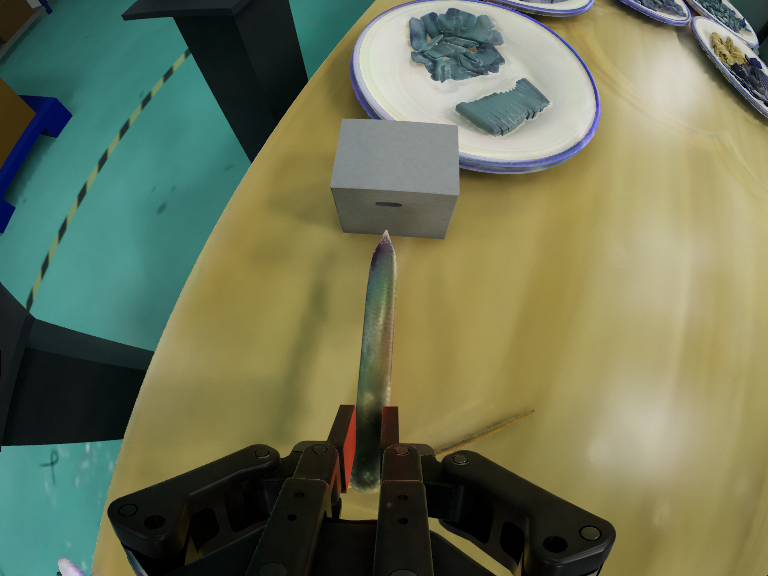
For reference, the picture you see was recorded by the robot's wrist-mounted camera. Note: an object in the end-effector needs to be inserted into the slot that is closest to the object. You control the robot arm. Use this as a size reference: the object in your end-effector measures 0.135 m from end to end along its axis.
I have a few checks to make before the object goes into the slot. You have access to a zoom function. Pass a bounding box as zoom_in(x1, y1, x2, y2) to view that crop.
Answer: zoom_in(330, 140, 480, 290)
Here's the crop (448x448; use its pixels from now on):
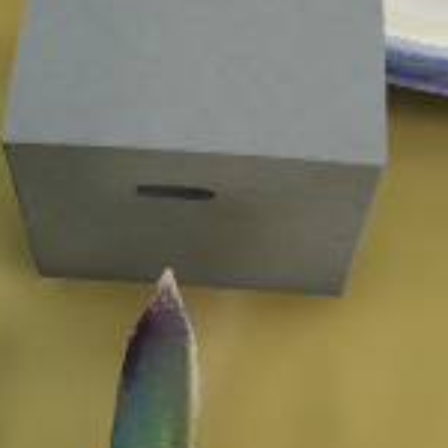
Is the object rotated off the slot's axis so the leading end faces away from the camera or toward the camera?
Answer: Away
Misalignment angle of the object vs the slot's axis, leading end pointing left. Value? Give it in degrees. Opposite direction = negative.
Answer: 0
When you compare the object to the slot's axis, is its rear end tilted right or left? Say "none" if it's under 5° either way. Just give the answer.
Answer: none
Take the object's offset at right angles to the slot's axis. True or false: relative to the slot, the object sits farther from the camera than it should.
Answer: True
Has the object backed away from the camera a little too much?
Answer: Yes
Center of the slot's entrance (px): (174, 192)
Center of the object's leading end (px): (168, 268)
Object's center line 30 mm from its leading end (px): (156, 414)
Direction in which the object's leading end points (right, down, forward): [0.07, -0.91, 0.41]
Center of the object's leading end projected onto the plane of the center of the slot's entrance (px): (173, 205)
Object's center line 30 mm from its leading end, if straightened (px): (155, 423)
